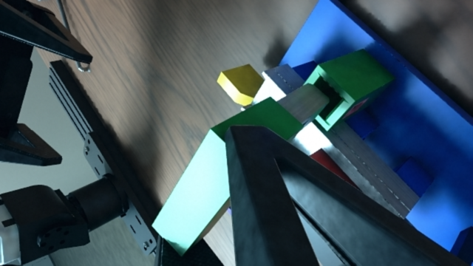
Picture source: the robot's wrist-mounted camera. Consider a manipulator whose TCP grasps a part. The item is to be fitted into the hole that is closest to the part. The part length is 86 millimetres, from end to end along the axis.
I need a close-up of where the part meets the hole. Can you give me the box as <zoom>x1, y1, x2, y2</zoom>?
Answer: <zoom>240, 30, 360, 150</zoom>
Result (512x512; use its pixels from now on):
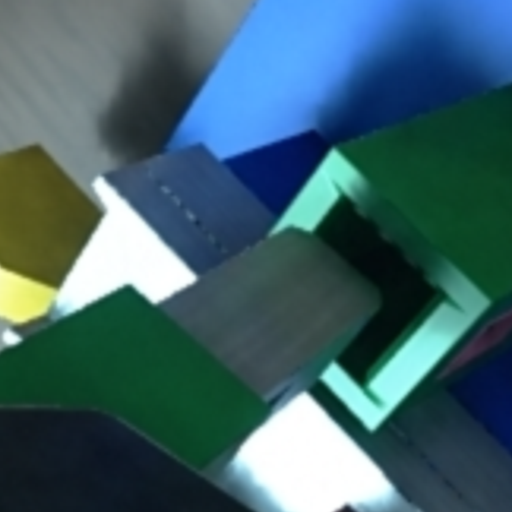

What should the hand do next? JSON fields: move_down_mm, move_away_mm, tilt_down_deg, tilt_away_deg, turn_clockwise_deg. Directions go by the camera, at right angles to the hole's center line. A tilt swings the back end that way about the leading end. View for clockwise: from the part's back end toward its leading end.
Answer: {"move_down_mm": 1.7, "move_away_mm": -3.0, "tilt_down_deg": -4, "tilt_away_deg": 10, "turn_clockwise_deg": 1}
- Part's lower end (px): (319, 293)
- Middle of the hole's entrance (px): (353, 293)
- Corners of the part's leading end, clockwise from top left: (311, 226), (386, 290), (327, 359), (256, 297)
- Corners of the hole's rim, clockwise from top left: (343, 197), (443, 295), (362, 385), (271, 291)
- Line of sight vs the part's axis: 25.5 degrees
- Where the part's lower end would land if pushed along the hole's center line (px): (327, 289)
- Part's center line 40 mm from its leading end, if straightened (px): (108, 394)
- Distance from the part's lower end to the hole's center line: 0.35 cm
